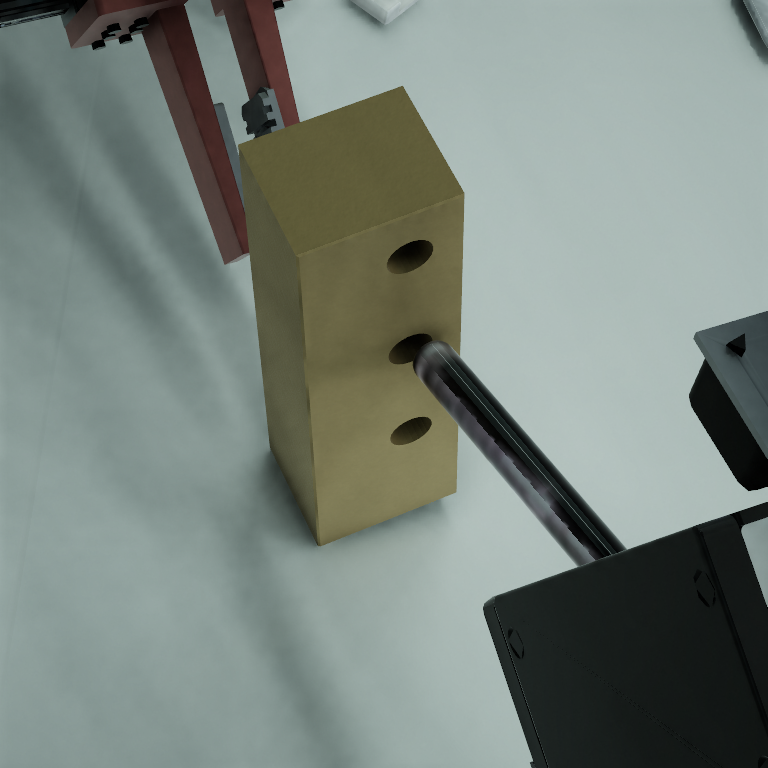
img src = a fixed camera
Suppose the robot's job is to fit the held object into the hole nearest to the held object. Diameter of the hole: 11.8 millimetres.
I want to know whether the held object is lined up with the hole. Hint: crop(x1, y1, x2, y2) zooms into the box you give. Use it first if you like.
crop(320, 250, 550, 480)
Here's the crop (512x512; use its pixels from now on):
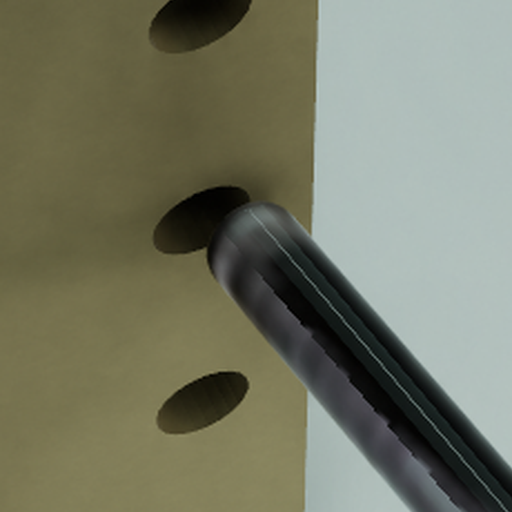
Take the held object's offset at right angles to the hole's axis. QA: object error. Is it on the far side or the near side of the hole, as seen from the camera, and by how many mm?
Far side, 1.1 mm
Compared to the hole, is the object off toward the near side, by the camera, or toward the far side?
Toward the far side, 1.1 mm.
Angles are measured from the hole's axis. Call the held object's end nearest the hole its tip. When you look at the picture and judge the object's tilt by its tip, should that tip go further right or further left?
The tip should go further right.
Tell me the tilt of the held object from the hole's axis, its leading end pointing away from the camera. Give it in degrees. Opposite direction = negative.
+17
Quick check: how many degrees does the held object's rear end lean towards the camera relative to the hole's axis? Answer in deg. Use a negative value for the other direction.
+17
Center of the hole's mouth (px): (201, 220)
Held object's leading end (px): (244, 236)
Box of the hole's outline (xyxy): [152, 185, 250, 254]
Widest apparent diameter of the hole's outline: 107 px
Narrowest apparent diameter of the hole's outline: 53 px
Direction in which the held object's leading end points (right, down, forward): [-0.44, -0.54, 0.72]
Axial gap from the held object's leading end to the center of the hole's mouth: 3.7 mm
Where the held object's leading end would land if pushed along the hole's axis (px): (230, 210)
